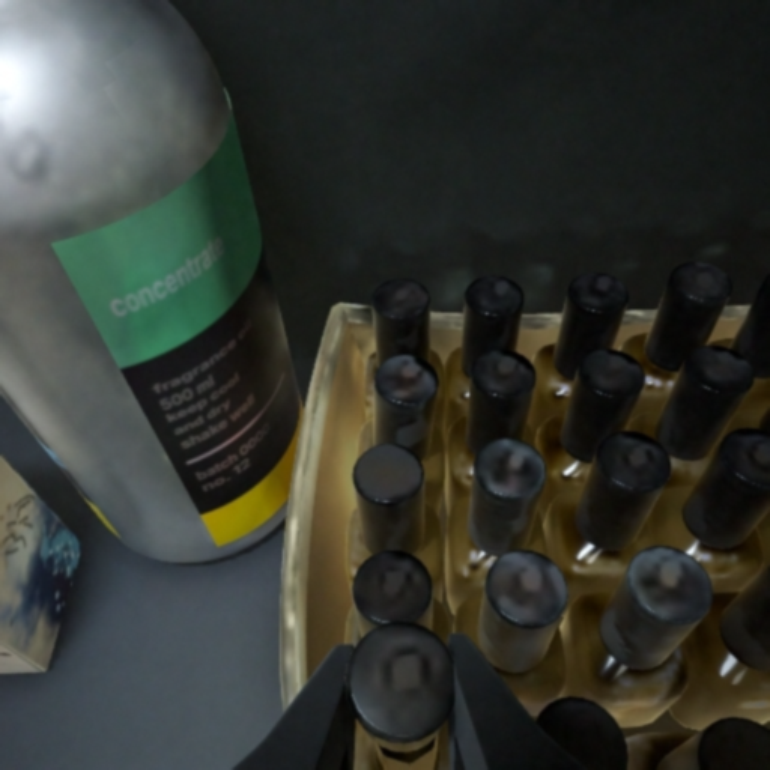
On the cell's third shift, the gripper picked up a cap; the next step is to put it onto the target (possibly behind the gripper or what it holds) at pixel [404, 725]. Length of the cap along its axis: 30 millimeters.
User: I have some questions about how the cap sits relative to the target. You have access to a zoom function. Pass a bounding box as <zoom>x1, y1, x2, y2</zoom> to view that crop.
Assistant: <zoom>290, 530, 530, 770</zoom>
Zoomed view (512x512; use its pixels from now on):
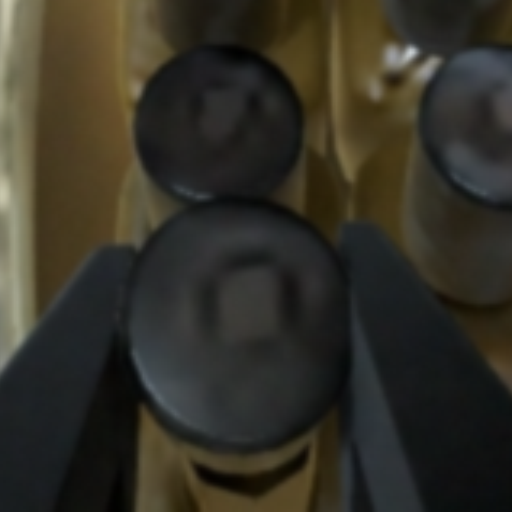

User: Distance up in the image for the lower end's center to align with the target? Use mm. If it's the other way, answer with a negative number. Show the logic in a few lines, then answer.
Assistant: Lower end at [240, 365], target at [245, 417]
Gap along the axis ≈ 2.1 mm
Pushed straight on, it lands at [240, 372]
Its miss has a component of 45.3 px up in the image
Scale that way ≈ 13.14 px/mm
Offset = 45.3 / 13.14 = 3.4 mm
=> -3.4

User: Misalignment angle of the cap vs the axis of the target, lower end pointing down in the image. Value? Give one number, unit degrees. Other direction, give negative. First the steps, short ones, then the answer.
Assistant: Lower end at [240, 365]
20 mm back along its center line: [238, 335]
If it were straight, that would be at [232, 293]
The difference has a component of 41.8 px down in the image
At about 14.85 px/mm, that's 41.8 / 14.85 = 2.8 mm
Its upper end leans asin(2.8 / 20) = 8° that way, so its lower end points up in the image
=> -8

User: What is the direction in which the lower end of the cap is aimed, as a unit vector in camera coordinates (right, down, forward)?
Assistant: [0.03, 0.51, 0.86]

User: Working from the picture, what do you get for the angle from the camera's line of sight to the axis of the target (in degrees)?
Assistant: 12°
